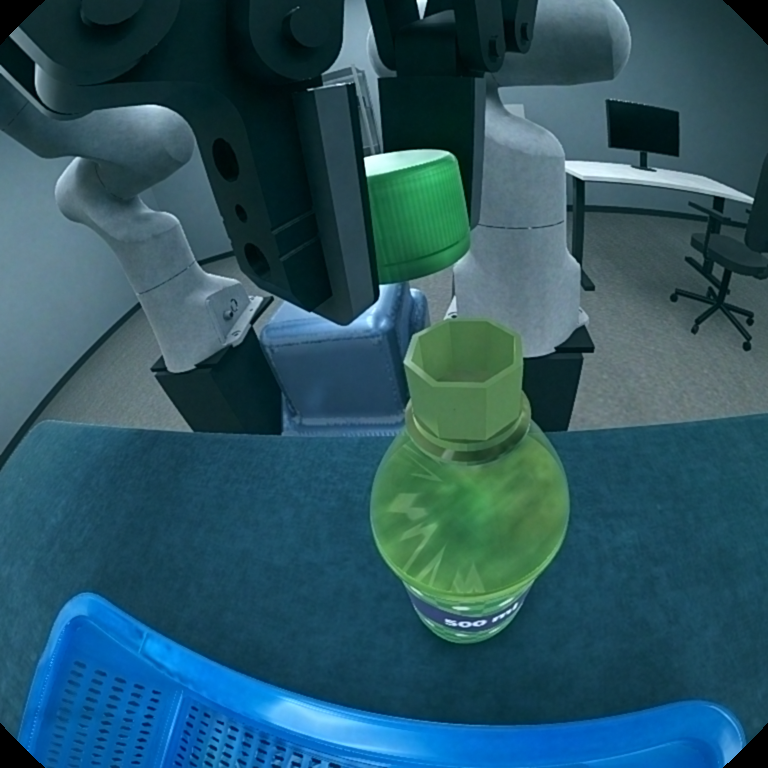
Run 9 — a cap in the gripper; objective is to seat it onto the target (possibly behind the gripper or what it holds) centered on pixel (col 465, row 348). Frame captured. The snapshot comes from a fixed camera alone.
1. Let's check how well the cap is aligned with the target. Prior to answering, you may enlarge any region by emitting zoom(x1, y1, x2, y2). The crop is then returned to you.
zoom(270, 110, 650, 490)
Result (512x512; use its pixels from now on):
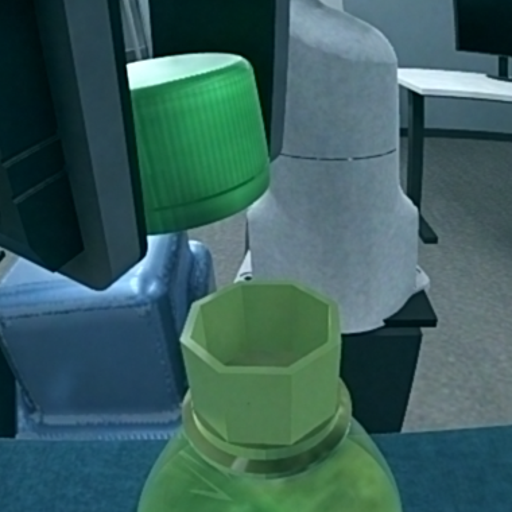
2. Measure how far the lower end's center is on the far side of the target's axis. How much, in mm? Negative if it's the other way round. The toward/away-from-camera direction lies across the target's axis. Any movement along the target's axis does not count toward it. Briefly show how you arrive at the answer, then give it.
Lower end at [169, 188], target at [263, 321]
Gap along the axis ≈ 18.7 mm
Pushed straight on, it lands at [188, 290]
Its miss has a component of 40.1 px to the far side
Scale that way ≈ 3.46 px/mm
Offset = 40.1 / 3.46 = 11.6 mm
Answer: 11.6
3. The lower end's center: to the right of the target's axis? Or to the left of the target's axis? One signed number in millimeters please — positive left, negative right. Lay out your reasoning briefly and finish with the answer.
Lower end at [169, 188], target at [263, 321]
Gap along the axis ≈ 18.7 mm
Pushed straight on, it lands at [188, 290]
Its miss has a component of 70.1 px left
Scale that way ≈ 6.24 px/mm
Offset = 70.1 / 6.24 = 11.2 mm
Answer: 11.2
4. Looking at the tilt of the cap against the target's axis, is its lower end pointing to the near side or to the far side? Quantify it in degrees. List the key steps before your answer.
If it were straight, the cap would be seen about 71° from end-on
It's seen about 68° from end-on
Its upper end leans 71 - 68 = 3° to the near side, so its lower end points to the far side
Answer: 3 degrees to the far side
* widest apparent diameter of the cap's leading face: 202 px
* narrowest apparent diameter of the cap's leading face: 77 px
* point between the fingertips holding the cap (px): [153, 161]
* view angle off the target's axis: 54 degrees
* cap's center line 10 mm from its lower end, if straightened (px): [156, 125]
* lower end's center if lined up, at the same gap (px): [253, 205]
